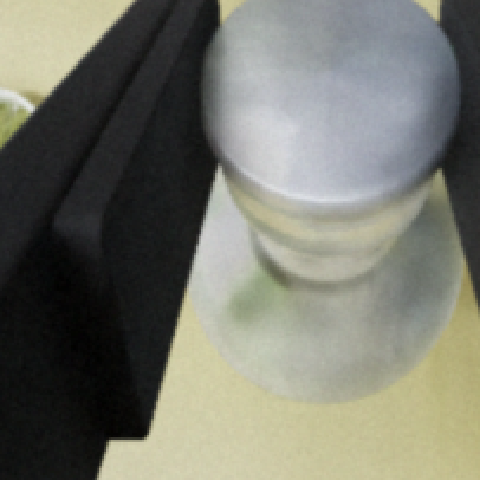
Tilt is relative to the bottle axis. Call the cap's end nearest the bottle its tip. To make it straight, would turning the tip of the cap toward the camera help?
No
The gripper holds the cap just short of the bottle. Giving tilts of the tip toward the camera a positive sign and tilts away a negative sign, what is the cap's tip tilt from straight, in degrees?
+4.1°
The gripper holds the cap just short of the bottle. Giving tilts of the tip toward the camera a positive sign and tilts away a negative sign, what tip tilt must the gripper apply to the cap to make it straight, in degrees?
-4.1°
